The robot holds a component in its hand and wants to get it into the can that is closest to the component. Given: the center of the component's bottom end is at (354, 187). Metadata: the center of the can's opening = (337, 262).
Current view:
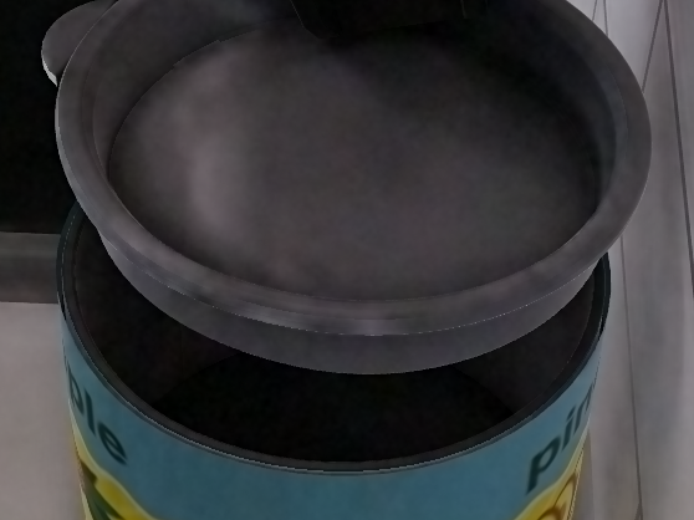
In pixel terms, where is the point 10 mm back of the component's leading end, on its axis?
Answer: (357, 122)
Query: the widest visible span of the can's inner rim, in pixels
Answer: 520
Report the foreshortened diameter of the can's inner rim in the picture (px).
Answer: 372
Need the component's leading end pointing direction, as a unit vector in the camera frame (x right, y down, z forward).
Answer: [-0.10, 0.68, 0.73]
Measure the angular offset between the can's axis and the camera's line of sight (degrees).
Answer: 43
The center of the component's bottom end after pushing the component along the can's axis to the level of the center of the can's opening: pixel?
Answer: (352, 242)
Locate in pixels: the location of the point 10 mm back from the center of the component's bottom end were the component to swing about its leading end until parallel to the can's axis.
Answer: (356, 123)
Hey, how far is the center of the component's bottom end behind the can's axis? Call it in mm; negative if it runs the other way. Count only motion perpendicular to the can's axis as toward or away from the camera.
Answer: 3.4
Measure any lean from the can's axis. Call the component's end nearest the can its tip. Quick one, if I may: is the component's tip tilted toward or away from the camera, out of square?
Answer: Toward
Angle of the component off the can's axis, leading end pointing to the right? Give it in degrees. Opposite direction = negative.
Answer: -1
